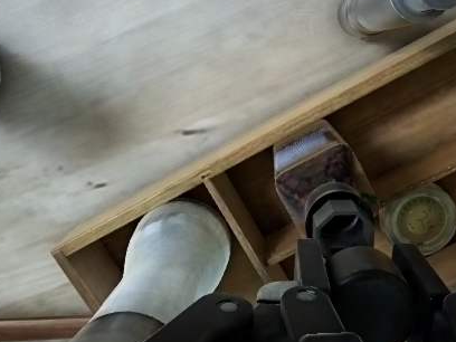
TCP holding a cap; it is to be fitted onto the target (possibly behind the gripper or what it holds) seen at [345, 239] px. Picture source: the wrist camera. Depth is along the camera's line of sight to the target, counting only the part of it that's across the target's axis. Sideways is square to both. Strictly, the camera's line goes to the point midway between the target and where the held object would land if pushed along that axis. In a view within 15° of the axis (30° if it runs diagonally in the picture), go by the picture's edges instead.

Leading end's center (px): (358, 286)
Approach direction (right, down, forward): [-0.04, -0.21, 0.98]
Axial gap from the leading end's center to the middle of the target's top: 22.7 mm
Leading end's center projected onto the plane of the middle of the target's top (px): (347, 257)
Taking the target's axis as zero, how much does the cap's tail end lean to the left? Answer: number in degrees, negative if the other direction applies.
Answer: 0
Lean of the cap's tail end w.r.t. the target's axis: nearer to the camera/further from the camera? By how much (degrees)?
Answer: 1° further
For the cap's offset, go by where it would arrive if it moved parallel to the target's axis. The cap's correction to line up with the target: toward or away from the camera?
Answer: Toward
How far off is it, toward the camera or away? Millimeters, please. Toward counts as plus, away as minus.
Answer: -6.7 mm
